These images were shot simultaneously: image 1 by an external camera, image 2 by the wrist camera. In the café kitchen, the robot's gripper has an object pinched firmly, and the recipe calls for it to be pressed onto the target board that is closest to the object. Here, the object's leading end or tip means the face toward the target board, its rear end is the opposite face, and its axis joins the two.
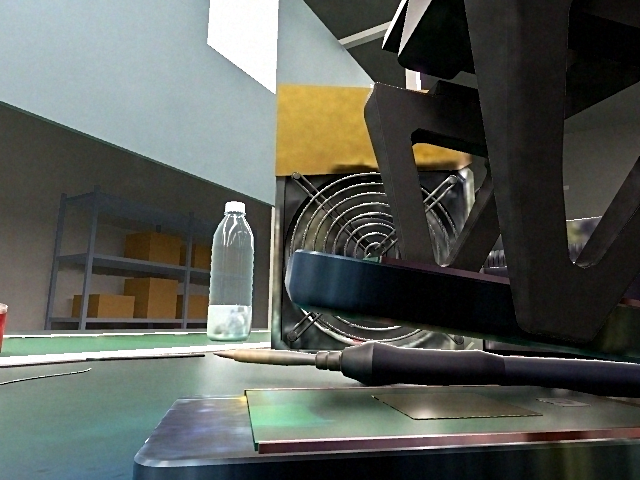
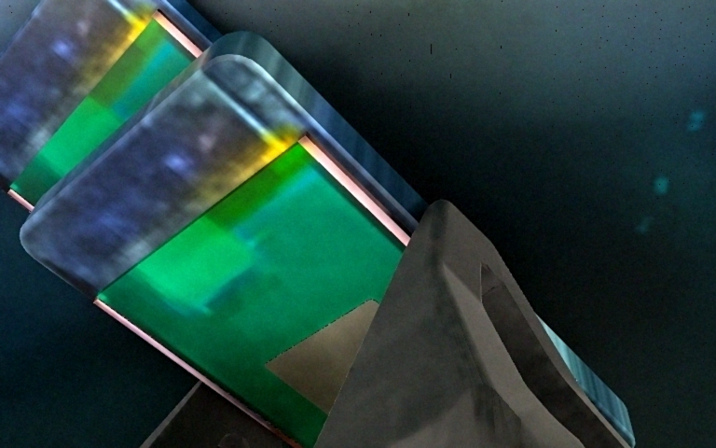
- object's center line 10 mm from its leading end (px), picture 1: [494, 295]
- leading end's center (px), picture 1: [489, 332]
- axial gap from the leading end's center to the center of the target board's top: 15 mm
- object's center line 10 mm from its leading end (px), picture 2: [352, 345]
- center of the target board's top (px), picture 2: [239, 243]
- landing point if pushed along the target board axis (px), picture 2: [360, 268]
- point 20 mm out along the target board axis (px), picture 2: [218, 294]
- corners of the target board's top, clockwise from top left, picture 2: [156, 8], [470, 294], [304, 425], [3, 191]
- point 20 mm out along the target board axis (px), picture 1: [437, 311]
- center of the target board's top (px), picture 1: [440, 403]
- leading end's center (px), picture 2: [355, 307]

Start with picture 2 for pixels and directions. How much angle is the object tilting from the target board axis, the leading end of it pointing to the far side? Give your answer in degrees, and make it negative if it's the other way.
-10.2

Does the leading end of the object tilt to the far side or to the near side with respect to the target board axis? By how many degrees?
near side, 10.2°
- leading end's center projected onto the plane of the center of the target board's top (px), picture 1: [492, 391]

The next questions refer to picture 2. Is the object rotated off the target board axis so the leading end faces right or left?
left

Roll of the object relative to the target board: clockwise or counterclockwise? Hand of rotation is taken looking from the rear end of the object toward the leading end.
clockwise
